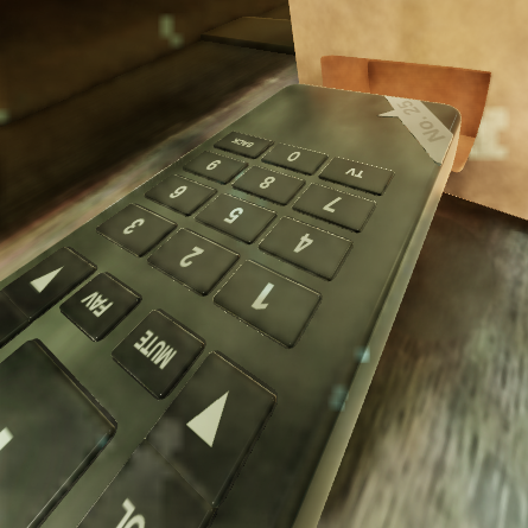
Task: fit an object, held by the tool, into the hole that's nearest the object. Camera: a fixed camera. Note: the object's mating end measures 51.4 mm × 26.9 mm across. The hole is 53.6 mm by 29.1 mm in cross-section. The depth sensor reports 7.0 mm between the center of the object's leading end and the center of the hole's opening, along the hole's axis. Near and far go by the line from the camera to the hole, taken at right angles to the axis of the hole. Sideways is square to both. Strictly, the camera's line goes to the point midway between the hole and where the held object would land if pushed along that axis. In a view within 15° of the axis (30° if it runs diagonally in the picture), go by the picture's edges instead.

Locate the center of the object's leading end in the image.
(372, 131)

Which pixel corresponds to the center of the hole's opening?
(390, 110)

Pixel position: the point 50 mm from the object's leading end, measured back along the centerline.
(243, 293)

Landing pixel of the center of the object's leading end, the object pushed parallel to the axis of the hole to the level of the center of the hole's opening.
(384, 123)

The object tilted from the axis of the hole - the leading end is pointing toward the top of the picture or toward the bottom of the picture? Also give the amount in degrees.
up, 14 deg

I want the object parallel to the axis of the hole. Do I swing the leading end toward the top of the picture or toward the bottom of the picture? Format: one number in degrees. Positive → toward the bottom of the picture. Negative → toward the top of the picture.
14

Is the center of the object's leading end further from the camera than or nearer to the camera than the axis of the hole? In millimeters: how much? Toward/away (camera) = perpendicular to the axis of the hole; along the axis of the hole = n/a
further, 4.5 mm

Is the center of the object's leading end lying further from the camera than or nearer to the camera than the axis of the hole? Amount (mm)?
further, 4.5 mm
